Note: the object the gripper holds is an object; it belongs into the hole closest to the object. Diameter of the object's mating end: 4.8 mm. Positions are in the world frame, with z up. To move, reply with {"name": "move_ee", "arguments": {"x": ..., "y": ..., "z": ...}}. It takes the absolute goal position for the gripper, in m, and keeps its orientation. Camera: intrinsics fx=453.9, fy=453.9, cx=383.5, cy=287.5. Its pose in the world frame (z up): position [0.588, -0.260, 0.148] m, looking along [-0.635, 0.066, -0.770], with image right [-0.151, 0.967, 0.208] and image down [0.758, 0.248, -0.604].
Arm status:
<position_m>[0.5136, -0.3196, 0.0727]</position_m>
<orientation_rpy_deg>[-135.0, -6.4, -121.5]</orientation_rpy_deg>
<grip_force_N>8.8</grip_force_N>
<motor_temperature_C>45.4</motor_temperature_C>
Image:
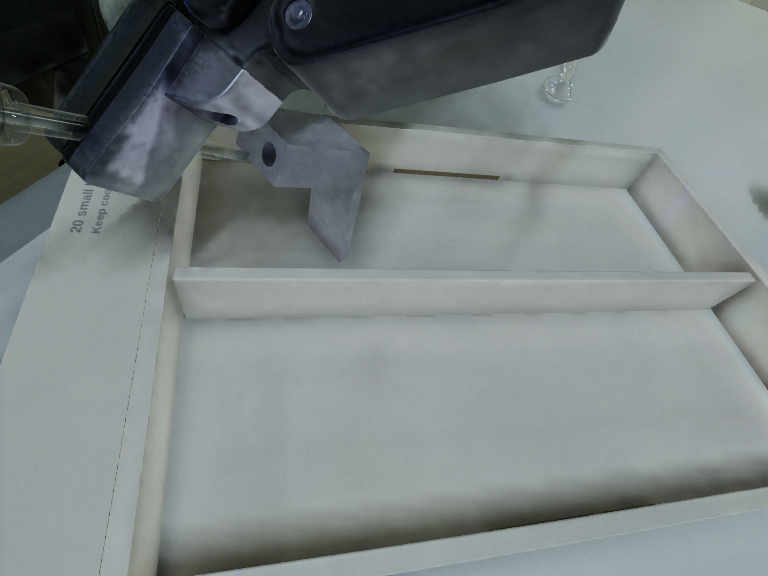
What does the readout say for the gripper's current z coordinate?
0.0727 m

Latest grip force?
8.8 N

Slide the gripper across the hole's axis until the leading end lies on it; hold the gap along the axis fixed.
{"name": "move_ee", "arguments": {"x": 0.5152, "y": -0.3163, "z": 0.0759}}
